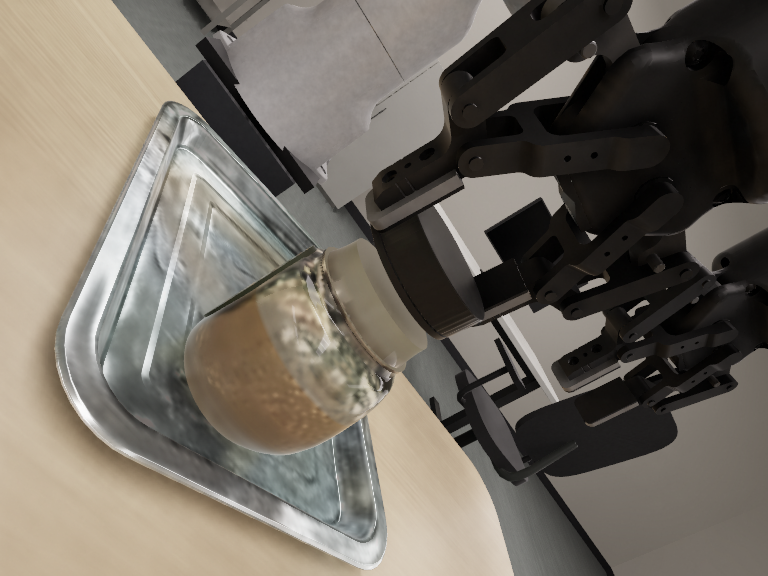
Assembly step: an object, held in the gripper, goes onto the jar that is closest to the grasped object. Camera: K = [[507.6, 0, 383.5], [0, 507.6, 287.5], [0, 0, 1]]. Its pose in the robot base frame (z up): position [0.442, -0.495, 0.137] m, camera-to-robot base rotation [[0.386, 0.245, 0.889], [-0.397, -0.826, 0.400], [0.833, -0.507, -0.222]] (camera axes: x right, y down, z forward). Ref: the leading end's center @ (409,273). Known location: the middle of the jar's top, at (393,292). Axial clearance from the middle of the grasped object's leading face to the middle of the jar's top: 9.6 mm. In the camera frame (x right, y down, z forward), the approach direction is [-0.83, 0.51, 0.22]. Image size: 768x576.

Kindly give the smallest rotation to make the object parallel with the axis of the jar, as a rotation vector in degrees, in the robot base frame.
[-5, 3, 0]
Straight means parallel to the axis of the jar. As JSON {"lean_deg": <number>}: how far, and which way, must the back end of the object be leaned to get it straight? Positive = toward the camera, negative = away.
{"lean_deg": -5}
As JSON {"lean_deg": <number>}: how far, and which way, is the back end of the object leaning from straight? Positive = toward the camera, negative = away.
{"lean_deg": 5}
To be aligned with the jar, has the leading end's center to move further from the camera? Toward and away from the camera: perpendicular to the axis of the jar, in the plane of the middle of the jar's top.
no
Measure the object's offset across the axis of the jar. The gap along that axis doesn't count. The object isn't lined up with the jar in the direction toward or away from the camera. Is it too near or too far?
Too far
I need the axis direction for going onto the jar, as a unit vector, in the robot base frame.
[0.00, 0.00, -1.00]
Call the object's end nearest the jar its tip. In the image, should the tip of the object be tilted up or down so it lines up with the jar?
down
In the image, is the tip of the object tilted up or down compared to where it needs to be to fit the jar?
up
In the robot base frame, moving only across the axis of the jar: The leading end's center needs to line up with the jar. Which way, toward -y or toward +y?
-y
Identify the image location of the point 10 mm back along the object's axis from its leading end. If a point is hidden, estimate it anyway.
(429,262)
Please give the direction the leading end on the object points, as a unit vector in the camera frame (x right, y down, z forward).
[-0.84, 0.44, 0.30]
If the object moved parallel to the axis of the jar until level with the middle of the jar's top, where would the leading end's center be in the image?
(391,284)
